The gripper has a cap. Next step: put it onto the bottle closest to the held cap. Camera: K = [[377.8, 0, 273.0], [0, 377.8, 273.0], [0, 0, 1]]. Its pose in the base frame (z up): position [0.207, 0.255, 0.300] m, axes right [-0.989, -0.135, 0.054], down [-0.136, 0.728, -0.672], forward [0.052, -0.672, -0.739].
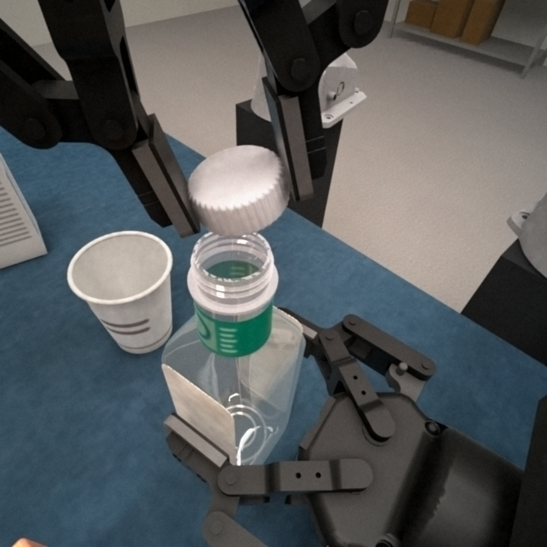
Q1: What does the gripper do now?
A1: Tilt the cap's top 15° right and 4° away from the camera, pivoting on its leading end. Move the cap 5 mm left and 14 mm toward the camera. Then push it straight on.
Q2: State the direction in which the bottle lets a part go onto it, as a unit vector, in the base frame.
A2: [0.00, 0.00, -1.00]
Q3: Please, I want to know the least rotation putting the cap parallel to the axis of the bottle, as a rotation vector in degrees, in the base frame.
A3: [7, -14, 0]
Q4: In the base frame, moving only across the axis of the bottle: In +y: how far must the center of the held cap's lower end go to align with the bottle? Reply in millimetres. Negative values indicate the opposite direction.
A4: 15
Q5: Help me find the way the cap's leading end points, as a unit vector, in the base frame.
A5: [-0.24, -0.11, -0.96]
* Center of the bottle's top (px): [232, 252]
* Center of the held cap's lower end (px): [243, 202]
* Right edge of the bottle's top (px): [271, 251]
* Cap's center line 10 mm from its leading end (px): [236, 182]
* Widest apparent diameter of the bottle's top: 79 px
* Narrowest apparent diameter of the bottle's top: 55 px
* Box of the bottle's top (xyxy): [193, 226, 271, 281]
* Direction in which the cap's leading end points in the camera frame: [0.20, 0.60, 0.78]
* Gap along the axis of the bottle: 13 mm
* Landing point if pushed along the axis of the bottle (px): [243, 228]
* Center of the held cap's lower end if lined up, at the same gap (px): [231, 226]
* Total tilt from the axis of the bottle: 15°
